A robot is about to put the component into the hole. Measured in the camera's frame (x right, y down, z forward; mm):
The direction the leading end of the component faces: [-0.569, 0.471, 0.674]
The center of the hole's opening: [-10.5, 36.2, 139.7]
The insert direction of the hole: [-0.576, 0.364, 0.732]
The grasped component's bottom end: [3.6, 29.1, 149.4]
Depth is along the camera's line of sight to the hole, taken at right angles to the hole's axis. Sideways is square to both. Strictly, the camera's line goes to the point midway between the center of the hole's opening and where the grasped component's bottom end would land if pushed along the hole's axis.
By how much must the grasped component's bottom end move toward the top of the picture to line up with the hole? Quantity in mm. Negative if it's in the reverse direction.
-3.9
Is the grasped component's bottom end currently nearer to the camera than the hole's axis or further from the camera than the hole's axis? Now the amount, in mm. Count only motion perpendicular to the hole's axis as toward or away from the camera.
17.8 mm further
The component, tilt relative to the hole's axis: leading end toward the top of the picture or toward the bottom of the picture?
down
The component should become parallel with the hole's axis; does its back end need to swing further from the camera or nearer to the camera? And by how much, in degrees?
3° nearer
